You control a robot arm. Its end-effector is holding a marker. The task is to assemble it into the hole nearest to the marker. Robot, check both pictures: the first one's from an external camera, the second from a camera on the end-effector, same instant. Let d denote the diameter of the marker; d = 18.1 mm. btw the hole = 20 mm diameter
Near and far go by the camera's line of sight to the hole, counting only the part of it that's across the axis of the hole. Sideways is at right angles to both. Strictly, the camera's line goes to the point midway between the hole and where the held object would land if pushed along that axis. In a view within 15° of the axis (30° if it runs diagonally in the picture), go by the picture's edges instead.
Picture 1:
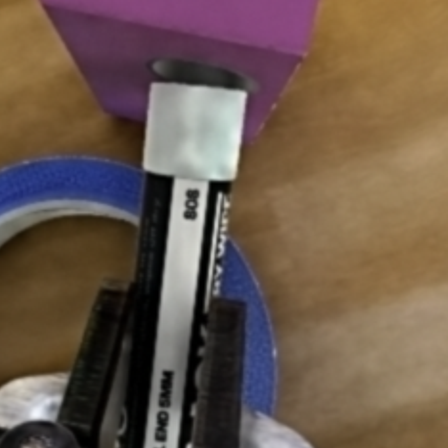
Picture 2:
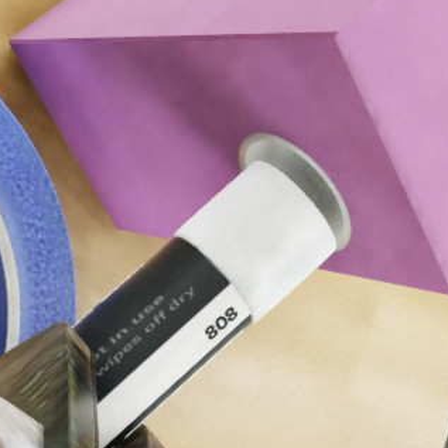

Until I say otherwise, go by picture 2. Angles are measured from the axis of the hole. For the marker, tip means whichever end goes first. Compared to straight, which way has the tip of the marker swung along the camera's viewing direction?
Toward the camera

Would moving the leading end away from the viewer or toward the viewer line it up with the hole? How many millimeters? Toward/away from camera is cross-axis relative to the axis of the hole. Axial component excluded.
Away, 2.9 mm
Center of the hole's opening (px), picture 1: (202, 77)
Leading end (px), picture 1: (198, 86)
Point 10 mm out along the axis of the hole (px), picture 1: (190, 126)
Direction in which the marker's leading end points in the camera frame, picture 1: [0.10, -0.99, -0.12]
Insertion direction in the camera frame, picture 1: [0.24, -0.97, 0.07]
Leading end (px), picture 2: (294, 205)
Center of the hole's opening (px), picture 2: (293, 193)
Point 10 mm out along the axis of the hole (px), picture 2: (250, 232)
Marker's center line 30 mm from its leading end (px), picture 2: (147, 338)
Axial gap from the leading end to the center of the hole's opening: 2.8 mm
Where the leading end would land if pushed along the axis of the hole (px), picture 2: (306, 194)
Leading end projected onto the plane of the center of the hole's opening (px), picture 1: (201, 72)

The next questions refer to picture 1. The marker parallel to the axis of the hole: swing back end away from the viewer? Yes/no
No

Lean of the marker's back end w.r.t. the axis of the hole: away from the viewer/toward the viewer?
Away
